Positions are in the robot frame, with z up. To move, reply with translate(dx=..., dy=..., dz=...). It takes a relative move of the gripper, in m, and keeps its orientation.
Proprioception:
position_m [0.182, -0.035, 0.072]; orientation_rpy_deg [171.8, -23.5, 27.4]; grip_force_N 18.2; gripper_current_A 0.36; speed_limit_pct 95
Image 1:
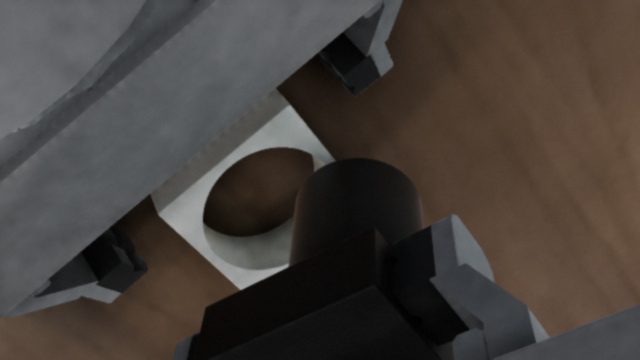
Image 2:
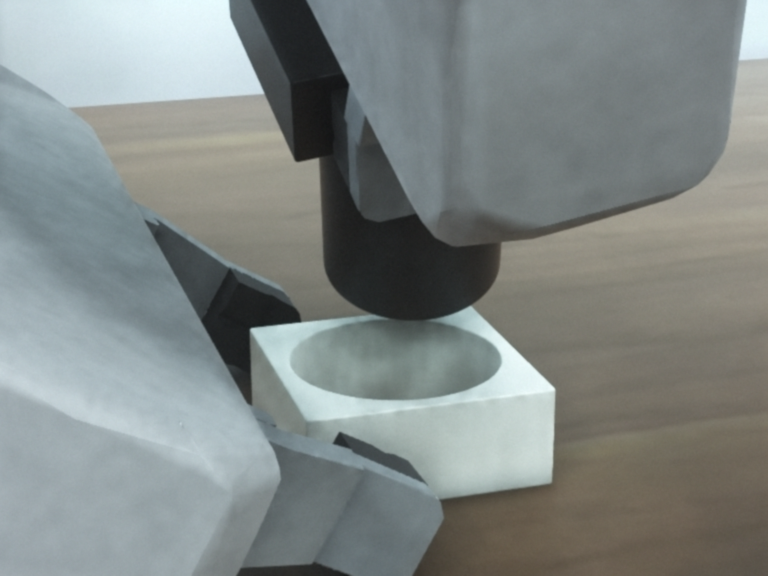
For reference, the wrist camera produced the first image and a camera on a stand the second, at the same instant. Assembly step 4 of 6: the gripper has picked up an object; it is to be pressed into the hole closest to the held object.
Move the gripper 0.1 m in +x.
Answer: translate(dx=0.100, dy=0.000, dz=0.000)
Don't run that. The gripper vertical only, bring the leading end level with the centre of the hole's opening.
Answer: translate(dx=0.000, dy=0.000, dz=-0.013)
